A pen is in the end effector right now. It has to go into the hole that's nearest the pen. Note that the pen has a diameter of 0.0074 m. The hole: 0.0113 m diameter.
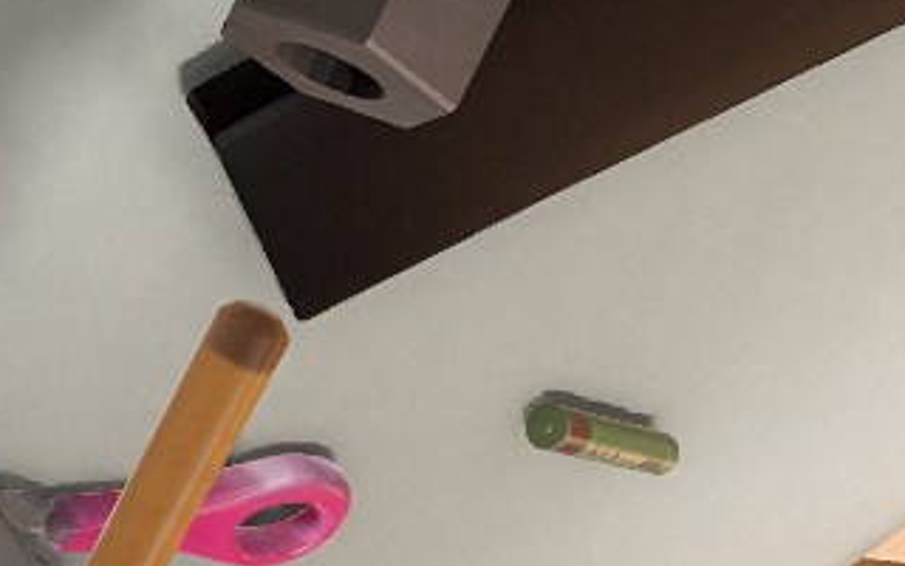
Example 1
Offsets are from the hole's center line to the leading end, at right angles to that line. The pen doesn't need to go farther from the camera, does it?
Yes, it does.
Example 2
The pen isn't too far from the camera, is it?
No, it isn't.
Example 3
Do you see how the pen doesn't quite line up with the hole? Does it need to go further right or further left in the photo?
It needs to go further left.
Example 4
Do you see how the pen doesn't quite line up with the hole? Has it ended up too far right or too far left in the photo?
It's ended up too far right.
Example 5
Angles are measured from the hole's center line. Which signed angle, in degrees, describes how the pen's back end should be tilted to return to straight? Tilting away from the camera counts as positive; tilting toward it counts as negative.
-15°
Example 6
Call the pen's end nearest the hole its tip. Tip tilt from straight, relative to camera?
15° toward the camera.
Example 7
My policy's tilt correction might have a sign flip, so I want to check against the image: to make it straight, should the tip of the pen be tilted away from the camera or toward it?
The tip should be tilted away from the camera.
